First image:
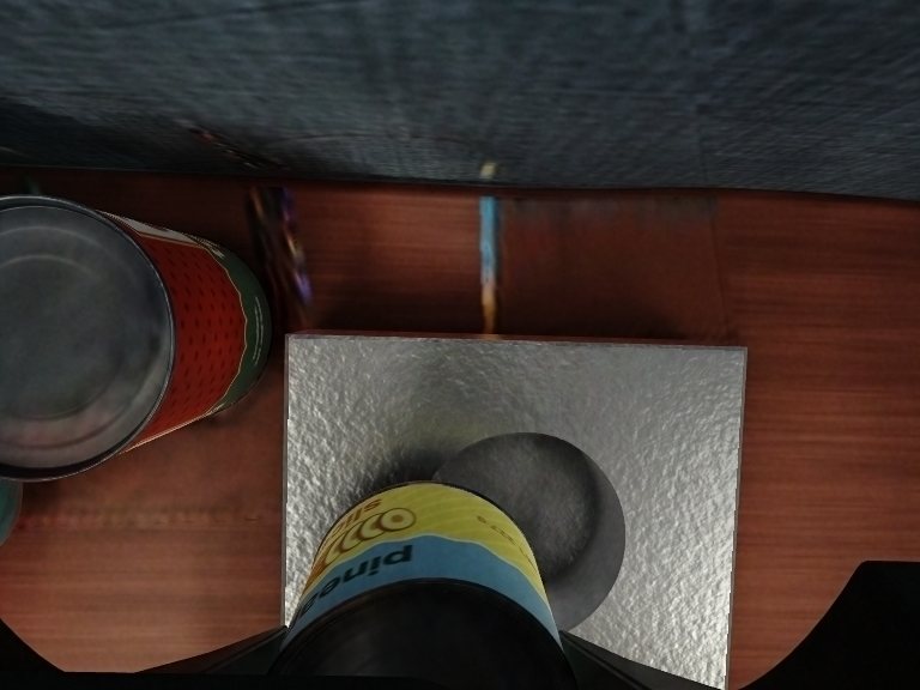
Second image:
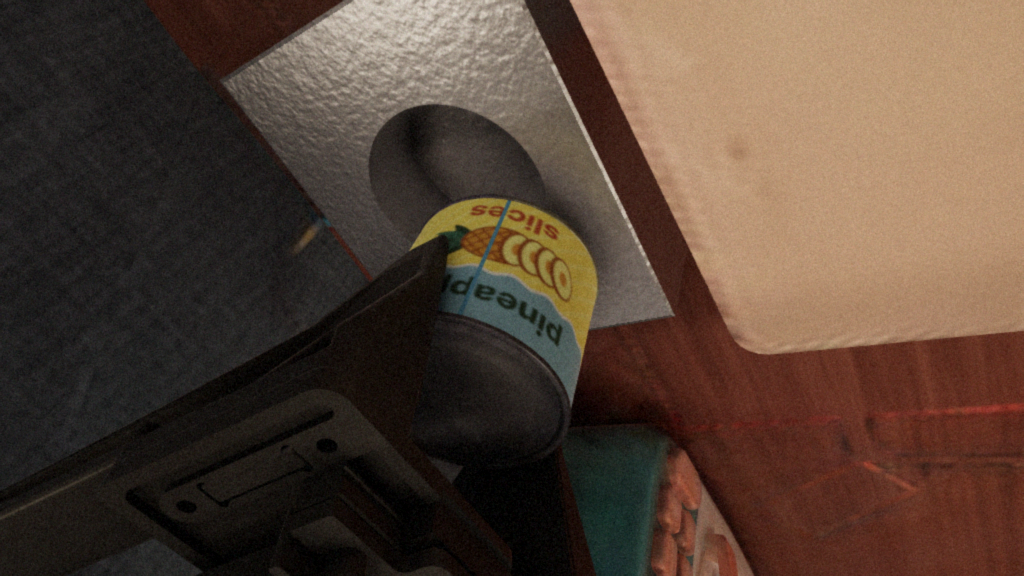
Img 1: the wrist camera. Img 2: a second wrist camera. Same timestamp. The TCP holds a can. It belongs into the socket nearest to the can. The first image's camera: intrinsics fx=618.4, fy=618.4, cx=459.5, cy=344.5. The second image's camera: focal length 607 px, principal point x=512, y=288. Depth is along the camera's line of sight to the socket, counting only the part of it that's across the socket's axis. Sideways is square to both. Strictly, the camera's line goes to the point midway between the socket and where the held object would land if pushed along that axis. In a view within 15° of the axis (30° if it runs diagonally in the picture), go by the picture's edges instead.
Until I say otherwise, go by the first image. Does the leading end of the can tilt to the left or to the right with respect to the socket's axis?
Right

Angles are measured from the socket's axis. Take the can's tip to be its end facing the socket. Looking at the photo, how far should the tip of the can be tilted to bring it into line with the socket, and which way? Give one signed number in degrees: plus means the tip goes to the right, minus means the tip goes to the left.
-2°

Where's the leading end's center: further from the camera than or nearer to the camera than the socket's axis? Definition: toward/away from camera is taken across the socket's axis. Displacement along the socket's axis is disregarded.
Further

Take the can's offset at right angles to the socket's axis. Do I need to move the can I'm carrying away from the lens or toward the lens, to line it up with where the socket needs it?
I need to move it toward the lens.

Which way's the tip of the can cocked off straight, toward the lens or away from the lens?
Toward

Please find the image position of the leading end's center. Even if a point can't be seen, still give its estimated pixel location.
x=425, y=591

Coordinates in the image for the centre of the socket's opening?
x=518, y=539

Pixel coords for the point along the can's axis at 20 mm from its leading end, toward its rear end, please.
x=423, y=633

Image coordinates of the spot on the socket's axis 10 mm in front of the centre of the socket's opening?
x=523, y=552

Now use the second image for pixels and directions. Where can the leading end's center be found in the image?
x=505, y=274

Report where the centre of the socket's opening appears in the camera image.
x=455, y=194

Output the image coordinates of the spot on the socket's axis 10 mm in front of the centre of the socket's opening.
x=444, y=210

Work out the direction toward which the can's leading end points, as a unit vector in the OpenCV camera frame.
[0.23, -0.65, 0.73]

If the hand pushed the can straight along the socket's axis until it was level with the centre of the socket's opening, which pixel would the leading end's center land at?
x=517, y=250

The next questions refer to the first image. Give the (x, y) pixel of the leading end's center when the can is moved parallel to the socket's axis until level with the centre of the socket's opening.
x=426, y=570

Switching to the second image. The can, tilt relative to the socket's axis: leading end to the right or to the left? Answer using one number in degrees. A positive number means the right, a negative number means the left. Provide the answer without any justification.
-3

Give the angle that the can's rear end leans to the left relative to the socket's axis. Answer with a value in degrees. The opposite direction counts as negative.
-3

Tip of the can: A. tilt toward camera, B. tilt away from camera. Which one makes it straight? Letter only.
A
